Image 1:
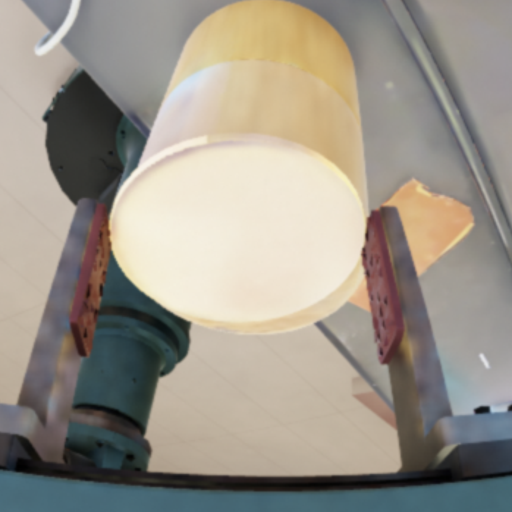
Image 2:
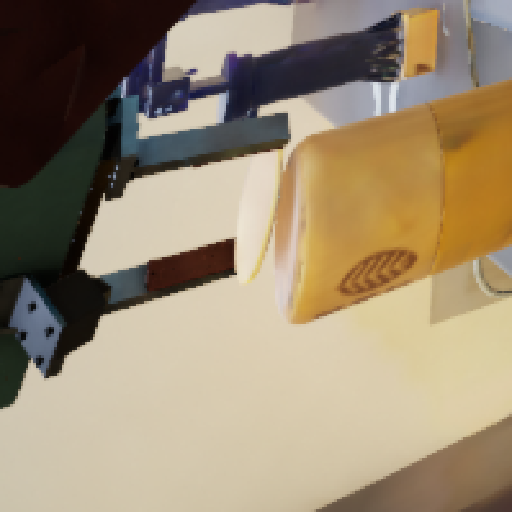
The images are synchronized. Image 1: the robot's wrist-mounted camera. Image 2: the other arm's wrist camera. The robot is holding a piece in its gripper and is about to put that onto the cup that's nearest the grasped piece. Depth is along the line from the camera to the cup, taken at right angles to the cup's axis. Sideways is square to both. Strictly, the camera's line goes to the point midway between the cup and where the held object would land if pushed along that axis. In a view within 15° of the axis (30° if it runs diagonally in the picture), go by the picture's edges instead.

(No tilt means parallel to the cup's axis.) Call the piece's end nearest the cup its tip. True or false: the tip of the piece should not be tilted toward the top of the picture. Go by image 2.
False
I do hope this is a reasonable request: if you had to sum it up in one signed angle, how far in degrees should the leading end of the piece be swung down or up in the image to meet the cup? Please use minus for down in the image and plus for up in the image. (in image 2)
+5°
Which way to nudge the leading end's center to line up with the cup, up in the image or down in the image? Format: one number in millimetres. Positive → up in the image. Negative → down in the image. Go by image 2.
-18.9
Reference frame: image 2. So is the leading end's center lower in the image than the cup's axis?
no
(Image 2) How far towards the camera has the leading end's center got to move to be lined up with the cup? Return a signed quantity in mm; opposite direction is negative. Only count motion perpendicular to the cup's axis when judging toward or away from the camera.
16.6
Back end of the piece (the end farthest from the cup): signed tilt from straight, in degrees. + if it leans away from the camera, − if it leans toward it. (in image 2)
-4°
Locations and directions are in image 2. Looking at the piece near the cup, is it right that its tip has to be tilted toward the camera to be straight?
Yes
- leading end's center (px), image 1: [237, 237]
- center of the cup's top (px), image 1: [239, 271]
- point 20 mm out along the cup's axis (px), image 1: [232, 321]
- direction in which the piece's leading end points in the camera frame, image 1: [0.05, -0.65, 0.75]
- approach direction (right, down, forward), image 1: [0.17, -0.67, 0.73]
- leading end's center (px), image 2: [262, 199]
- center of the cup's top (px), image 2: [285, 232]
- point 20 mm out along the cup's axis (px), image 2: [238, 248]
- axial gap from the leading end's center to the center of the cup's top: 8.8 mm
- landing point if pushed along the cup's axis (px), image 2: [282, 193]
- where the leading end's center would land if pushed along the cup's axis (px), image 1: [240, 216]
